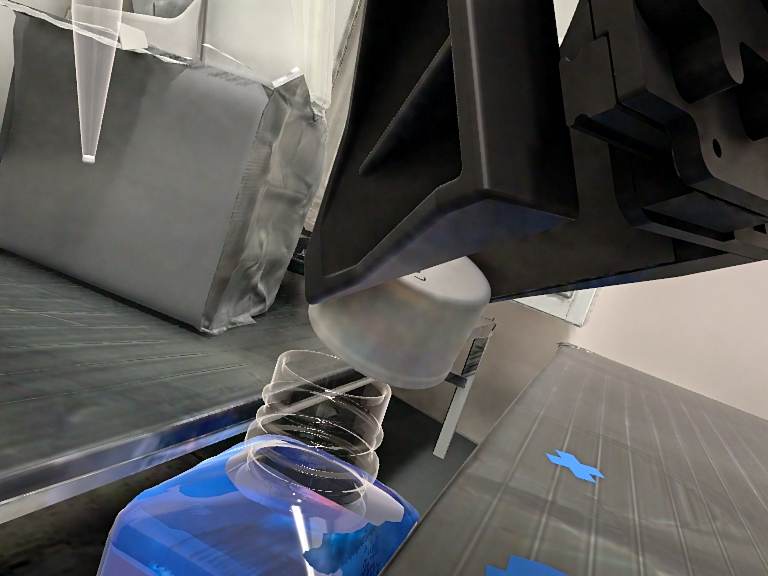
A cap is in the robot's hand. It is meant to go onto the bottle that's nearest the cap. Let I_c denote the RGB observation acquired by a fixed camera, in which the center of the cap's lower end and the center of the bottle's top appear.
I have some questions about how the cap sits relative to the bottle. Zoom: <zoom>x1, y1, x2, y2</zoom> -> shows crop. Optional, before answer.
<zoom>240, 250, 530, 540</zoom>
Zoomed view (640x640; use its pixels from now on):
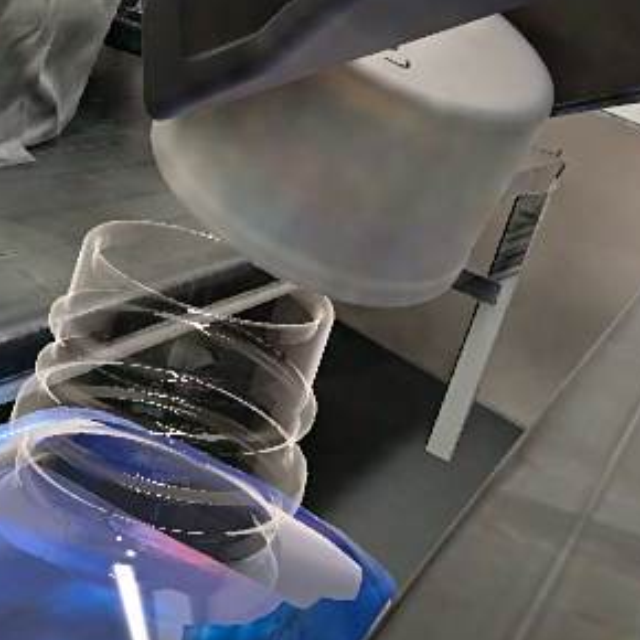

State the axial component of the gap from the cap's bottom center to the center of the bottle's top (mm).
15 mm

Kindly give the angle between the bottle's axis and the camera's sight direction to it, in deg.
73 deg

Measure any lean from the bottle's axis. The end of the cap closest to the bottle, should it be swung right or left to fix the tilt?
It should be swung right.

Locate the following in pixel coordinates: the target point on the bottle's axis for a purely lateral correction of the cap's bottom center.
[249, 156]

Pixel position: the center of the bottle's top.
[211, 269]

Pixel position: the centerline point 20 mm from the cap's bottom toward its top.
[383, 53]

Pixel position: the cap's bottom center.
[309, 188]

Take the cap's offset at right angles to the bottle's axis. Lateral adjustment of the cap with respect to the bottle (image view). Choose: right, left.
Left

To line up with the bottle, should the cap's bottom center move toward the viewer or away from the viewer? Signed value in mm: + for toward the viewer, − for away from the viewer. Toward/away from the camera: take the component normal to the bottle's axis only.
-6

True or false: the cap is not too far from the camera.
True

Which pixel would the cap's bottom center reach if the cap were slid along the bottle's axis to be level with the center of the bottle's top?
[268, 305]

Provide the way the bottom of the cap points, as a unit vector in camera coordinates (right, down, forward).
[-0.42, 0.80, 0.43]

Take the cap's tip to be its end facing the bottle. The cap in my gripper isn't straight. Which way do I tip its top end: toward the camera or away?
Away from the camera.

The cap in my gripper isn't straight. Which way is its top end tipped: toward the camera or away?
Toward the camera.
